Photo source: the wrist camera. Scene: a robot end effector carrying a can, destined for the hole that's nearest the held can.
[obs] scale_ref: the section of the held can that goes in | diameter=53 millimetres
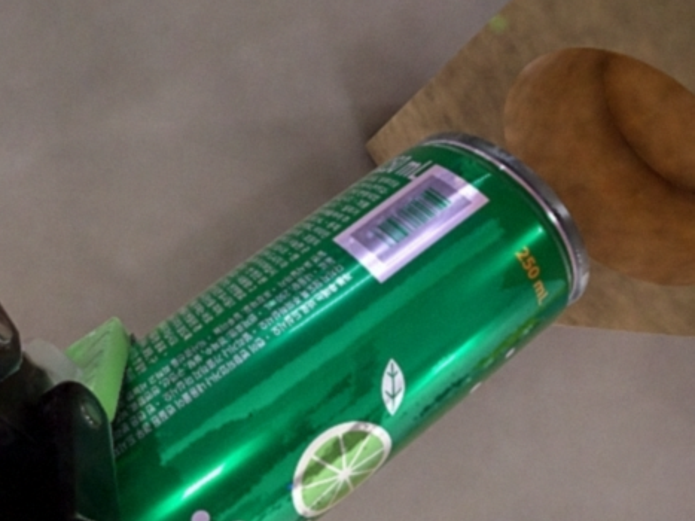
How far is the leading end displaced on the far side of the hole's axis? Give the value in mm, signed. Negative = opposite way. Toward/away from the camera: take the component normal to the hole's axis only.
18.1

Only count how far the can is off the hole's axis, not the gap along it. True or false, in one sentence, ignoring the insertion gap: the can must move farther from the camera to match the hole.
False, it must not move farther from the camera.

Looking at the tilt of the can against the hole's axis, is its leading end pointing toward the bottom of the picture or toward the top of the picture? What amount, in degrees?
Up, 5°

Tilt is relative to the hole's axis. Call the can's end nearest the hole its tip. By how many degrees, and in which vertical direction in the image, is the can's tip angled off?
5° up

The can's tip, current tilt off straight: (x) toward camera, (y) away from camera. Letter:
y

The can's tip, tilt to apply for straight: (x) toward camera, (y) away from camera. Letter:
x

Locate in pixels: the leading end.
(488, 222)

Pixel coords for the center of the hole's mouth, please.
(605, 173)

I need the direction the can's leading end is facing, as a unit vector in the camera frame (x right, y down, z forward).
[0.80, -0.58, 0.13]

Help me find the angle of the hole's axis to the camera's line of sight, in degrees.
54°

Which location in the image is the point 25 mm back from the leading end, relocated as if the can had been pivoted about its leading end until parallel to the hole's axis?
(400, 277)

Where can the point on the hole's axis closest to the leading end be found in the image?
(537, 216)

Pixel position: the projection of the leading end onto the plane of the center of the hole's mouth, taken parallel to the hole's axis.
(546, 185)
